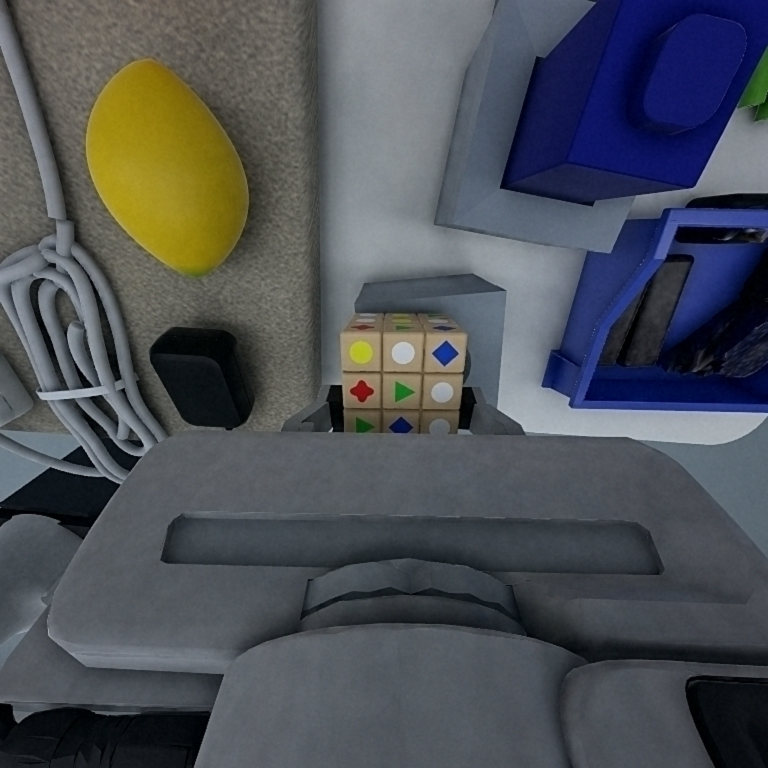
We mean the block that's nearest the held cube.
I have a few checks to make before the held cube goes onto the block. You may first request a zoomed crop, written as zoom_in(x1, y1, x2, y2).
zoom_in(270, 160, 610, 500)
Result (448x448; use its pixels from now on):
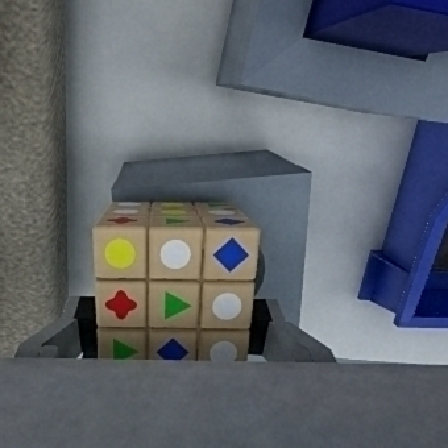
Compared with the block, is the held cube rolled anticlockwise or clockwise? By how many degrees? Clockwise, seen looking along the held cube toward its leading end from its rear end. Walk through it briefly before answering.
Across its leading end, its midline runs from [112, 260] to [228, 261]
Matched to the block, that would run from [112, 265] to [229, 256]
So it's rolled about 5° clockwise
Answer: clockwise, 5 degrees
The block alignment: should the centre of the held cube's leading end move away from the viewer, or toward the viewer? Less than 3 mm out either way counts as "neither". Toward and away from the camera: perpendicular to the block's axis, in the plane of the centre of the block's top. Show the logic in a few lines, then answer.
Leading end at [170, 260], block at [212, 273]
Gap along the axis ≈ 4.2 mm
Pushed straight on, it lands at [170, 257]
Its miss has a component of 23.7 px toward the viewer
Scale that way ≈ 1.84 px/mm
Offset = 23.7 / 1.84 = 12.9 mm
Answer: away
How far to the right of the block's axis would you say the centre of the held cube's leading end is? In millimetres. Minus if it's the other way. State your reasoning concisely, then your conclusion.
Leading end at [170, 260], block at [212, 273]
Gap along the axis ≈ 4.2 mm
Pushed straight on, it lands at [170, 257]
Its miss has a component of 38.4 px to the left
Scale that way ≈ 2.01 px/mm
Offset = 38.4 / 2.01 = 19.1 mm
Answer: -19.1
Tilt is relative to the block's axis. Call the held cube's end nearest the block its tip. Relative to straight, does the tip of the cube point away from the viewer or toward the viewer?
away
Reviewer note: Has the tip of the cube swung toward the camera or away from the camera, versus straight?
The tip has swung 5° away from the camera.
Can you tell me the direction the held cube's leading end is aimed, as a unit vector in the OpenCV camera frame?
[0.02, -0.36, 0.93]
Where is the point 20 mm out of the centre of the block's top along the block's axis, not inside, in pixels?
[217, 290]
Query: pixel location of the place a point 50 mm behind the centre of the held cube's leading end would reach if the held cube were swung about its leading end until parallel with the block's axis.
[174, 309]
